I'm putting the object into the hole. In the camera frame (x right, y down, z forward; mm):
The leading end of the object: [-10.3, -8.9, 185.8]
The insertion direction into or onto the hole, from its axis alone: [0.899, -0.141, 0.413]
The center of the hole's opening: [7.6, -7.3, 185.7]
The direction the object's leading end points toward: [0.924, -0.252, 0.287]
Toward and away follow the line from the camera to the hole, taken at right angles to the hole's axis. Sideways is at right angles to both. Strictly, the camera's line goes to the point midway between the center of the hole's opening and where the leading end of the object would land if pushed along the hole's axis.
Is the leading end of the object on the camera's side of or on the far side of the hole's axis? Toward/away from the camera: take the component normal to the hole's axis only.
far side
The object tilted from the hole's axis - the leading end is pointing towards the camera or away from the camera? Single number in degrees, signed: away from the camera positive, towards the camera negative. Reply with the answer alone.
-7
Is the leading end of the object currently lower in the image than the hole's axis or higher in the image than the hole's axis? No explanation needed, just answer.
higher
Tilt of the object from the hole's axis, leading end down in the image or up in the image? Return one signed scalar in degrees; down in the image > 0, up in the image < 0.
-6
